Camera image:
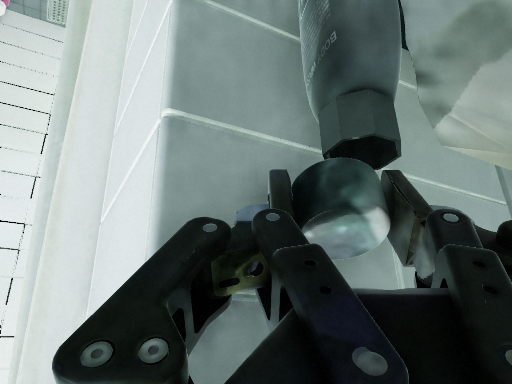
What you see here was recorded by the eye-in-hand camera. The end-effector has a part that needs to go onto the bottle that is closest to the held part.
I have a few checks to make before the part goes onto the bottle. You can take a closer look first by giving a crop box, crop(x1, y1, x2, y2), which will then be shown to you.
crop(210, 40, 450, 280)
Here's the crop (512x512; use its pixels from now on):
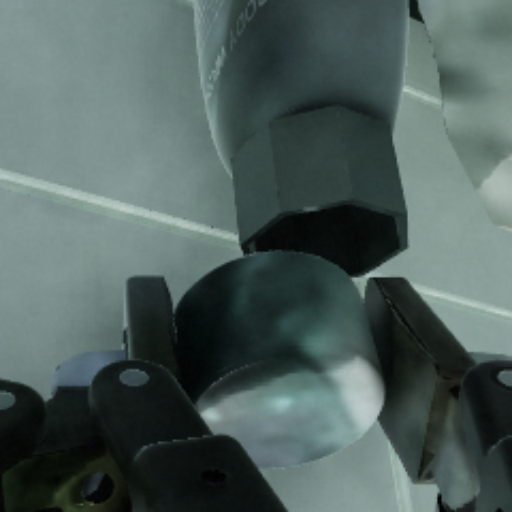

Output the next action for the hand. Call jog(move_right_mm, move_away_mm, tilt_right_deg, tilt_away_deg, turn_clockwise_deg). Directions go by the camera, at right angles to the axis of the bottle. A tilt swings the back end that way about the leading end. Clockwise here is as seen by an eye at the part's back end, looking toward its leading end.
jog(12.8, -6.8, -4, 16, 0)

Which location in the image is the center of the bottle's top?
x=325, y=246

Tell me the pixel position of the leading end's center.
x=263, y=315

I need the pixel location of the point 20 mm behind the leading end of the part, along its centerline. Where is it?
x=280, y=400

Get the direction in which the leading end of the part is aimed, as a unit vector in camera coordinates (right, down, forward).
[-0.01, -0.75, 0.66]

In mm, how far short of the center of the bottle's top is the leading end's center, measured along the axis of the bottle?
9.1 mm

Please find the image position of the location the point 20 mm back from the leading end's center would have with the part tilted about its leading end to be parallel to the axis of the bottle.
x=275, y=415

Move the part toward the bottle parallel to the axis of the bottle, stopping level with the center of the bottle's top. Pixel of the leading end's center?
x=259, y=273

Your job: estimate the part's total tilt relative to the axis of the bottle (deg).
17 degrees
